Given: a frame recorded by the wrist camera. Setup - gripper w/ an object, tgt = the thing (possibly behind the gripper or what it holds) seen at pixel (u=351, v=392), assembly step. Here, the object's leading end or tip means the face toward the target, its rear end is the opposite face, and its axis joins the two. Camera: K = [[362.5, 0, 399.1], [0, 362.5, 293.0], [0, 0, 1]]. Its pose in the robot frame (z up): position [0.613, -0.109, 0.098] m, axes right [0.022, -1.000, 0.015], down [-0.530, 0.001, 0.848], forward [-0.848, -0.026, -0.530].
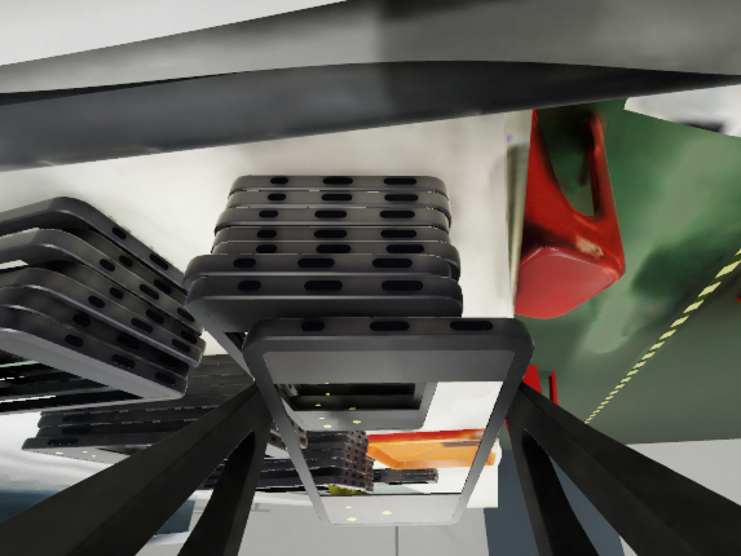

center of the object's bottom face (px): [390, 447]
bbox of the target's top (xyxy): [169, 296, 471, 431]
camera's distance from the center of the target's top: 16.9 cm
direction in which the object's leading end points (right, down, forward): [-0.02, -0.69, 0.72]
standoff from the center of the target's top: 22.7 mm
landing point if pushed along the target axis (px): [390, 392]
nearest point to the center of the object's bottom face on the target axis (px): [348, 447]

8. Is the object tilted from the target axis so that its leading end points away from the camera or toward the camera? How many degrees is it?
away, 14 degrees

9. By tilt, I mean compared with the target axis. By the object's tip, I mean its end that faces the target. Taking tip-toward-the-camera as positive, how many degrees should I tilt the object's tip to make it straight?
14 degrees

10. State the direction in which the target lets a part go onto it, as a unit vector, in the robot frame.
[0.00, 0.00, -1.00]

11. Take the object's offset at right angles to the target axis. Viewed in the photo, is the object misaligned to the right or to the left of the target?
Right

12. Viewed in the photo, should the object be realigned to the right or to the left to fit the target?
Left

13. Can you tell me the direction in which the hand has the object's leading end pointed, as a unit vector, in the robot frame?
[-0.25, 0.00, -0.97]

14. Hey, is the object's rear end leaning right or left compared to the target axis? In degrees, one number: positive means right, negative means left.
-1

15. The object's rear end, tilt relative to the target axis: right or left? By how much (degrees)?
left, 1 degree

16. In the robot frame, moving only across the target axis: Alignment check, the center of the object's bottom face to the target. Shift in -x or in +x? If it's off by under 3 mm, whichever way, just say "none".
none
